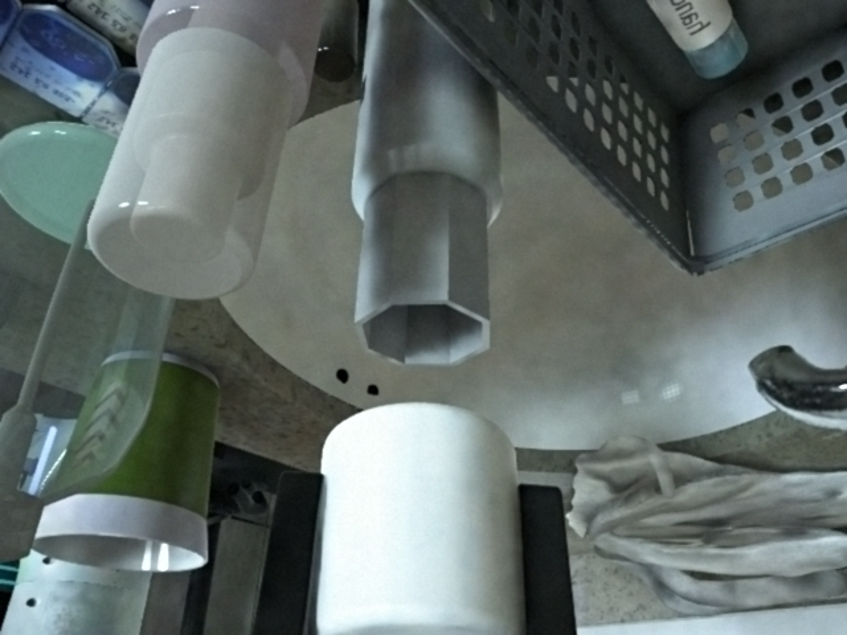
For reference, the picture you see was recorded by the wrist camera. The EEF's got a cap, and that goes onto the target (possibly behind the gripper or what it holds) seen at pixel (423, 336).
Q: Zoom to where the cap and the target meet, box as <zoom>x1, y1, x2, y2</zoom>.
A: <zoom>70, 125, 580, 635</zoom>
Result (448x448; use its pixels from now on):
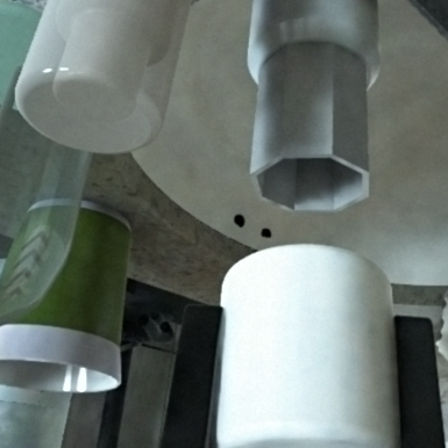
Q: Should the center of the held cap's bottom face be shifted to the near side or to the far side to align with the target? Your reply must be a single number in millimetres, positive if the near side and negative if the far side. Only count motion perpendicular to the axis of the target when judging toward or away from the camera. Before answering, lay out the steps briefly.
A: Leading end at (307, 283), target at (310, 185)
Gap along the axis ≈ 25.2 mm
Pushed straight on, it lands at (310, 179)
Its miss has a component of 6.7 px to the near side
Scale that way ≈ 2.18 px/mm
Offset = 6.7 / 2.18 = 3.1 mm
Answer: -3.1
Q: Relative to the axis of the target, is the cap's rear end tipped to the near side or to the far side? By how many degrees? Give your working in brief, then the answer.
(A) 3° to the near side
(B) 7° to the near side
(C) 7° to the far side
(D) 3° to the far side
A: If it were straight, the cap would be seen about 69° from end-on
It's seen about 62° from end-on
Its rear end leans 69 - 62 = 7° to the near side, so its leading end points to the far side
Answer: B
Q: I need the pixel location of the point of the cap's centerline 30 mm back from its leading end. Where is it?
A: (303, 437)
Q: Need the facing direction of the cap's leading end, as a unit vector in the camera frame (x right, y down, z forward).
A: [0.02, -0.78, 0.63]
